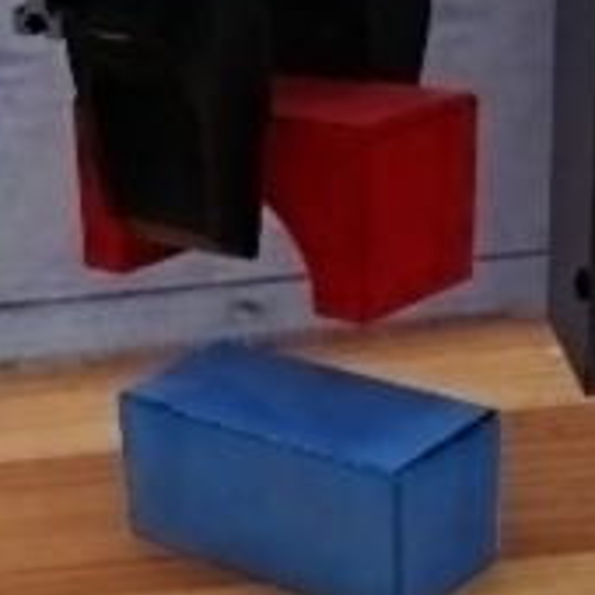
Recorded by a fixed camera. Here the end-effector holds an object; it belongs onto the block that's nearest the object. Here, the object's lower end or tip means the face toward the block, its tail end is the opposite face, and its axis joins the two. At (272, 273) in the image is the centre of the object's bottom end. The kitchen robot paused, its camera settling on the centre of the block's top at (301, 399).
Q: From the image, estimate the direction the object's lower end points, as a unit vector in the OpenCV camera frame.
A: [0.07, 0.88, 0.47]
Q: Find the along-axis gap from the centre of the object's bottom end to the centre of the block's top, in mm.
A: 19.4
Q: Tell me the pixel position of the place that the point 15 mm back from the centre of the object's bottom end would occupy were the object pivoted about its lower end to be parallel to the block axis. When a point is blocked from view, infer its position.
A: (267, 184)
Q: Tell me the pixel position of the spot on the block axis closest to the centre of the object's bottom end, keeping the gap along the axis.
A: (296, 289)
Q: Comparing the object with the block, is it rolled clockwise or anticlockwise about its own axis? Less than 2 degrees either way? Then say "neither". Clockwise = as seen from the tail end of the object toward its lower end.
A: neither
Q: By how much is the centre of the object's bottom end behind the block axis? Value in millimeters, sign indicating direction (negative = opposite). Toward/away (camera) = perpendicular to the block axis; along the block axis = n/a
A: +8.5
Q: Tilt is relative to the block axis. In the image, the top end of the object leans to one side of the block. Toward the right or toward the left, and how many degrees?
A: Toward the right, 2°
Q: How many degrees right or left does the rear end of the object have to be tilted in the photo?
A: 2° left.
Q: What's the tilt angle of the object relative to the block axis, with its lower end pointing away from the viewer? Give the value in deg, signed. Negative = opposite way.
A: -4
